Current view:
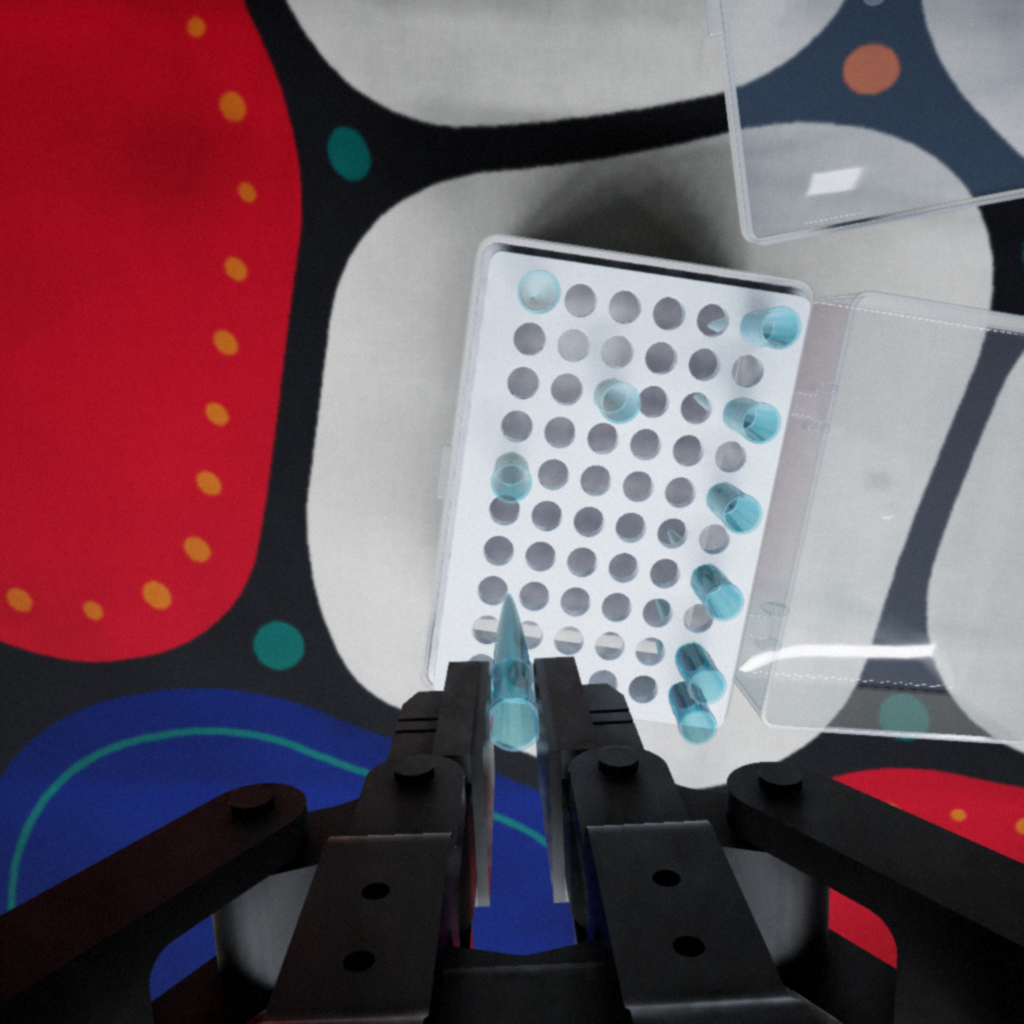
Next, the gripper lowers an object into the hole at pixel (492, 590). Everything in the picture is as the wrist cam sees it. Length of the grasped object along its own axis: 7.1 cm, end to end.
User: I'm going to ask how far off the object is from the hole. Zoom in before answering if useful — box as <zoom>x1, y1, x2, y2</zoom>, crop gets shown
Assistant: <zoom>420, 500, 570, 650</zoom>
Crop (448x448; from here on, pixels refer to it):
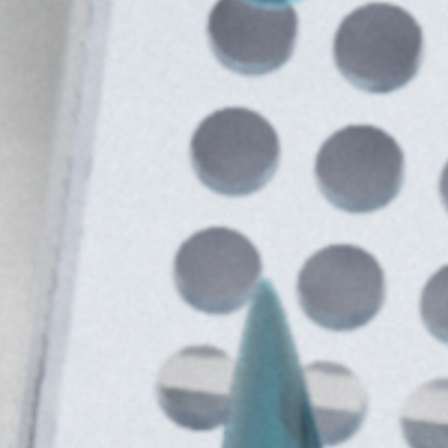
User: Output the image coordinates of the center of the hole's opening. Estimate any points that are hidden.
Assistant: (217, 270)
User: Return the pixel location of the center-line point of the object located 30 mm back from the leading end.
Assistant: (270, 413)
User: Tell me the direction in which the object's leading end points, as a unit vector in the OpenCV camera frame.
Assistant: [-0.02, -0.19, 0.98]
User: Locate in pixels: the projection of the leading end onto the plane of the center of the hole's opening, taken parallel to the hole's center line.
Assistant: (263, 225)
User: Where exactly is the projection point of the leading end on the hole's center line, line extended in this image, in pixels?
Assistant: (215, 335)
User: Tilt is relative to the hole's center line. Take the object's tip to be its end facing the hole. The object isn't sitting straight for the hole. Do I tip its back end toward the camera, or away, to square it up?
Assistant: Away
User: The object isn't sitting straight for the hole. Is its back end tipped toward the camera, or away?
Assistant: Toward
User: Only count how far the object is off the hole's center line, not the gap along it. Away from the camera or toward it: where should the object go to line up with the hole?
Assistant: Away from it
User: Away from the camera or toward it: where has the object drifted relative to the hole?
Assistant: Toward it
